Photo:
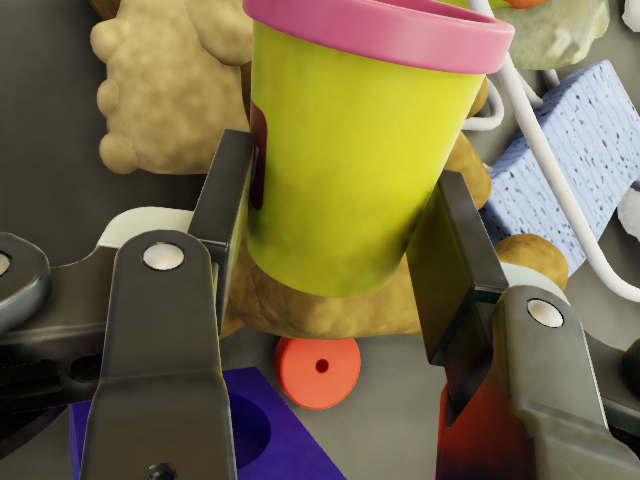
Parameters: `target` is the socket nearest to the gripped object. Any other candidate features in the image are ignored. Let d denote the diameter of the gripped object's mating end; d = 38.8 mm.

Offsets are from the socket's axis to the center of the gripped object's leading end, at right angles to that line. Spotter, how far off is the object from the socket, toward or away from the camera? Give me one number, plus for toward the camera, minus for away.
+6 mm
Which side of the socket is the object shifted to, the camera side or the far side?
The camera side, 6 mm.
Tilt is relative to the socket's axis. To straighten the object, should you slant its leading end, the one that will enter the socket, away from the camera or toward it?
toward
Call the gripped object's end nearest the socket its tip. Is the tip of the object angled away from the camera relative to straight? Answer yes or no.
yes
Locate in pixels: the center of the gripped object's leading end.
(322, 250)
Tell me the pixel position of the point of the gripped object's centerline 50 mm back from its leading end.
(374, 35)
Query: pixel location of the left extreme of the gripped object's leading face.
(246, 238)
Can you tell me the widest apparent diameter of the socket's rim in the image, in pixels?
151 px
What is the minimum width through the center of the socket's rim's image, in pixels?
90 px
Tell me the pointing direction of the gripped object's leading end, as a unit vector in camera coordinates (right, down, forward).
[-0.20, 0.83, 0.52]
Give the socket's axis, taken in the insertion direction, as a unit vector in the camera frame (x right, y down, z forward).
[-0.15, 0.97, 0.21]
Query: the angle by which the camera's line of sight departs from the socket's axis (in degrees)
55°
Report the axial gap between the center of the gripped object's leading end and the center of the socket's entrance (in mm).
56 mm
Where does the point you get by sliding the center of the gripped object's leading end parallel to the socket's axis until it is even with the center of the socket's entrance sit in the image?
(291, 447)
